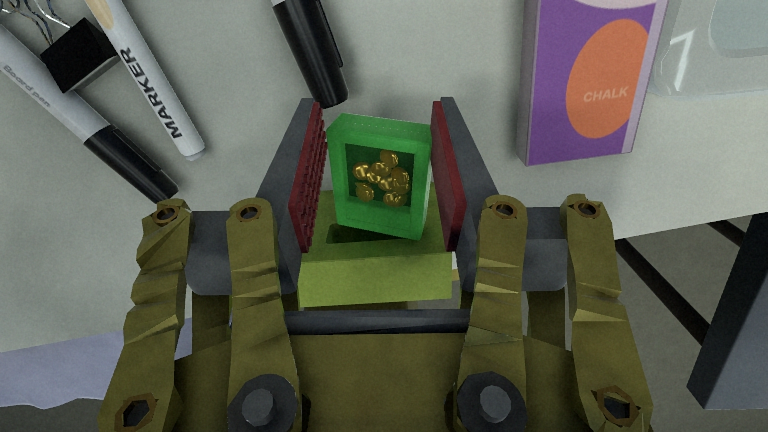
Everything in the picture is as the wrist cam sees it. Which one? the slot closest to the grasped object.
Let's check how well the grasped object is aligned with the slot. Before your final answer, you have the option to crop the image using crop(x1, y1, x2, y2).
crop(280, 100, 480, 300)
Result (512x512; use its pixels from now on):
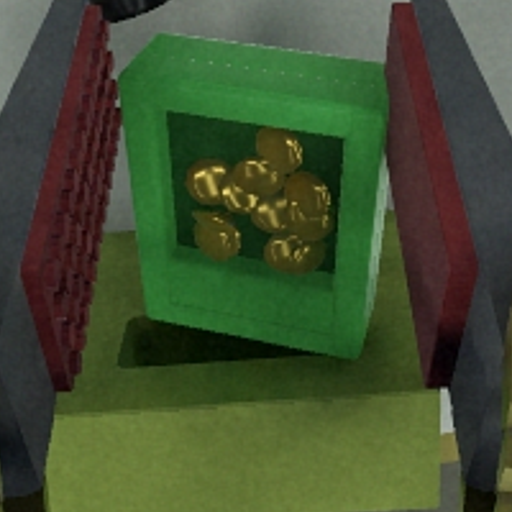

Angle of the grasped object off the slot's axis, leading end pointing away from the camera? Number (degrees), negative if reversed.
10.4

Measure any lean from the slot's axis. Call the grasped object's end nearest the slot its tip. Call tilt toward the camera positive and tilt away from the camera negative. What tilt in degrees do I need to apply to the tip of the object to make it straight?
+10.4°

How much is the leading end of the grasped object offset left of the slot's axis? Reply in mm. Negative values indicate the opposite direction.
-6.8

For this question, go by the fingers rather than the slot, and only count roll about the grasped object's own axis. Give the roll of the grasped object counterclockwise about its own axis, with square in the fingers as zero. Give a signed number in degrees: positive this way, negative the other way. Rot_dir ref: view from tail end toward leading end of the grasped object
-16.6

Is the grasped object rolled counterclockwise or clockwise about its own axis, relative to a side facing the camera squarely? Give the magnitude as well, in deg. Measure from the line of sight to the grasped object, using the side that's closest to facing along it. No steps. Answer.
Clockwise, 16.2 degrees

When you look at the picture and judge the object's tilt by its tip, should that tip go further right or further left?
The tip should go further right.

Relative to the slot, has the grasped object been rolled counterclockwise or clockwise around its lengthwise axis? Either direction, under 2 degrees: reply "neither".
Clockwise
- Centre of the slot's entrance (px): (229, 334)
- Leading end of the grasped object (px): (260, 313)
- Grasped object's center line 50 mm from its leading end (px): (260, 89)
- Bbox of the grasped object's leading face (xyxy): [144, 267, 374, 365]
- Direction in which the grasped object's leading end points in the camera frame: [0.00, 0.74, 0.68]
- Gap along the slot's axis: 4.3 mm
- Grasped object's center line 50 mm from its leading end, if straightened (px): (232, 68)
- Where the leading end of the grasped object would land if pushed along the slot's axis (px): (262, 331)
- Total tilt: 11.3 degrees
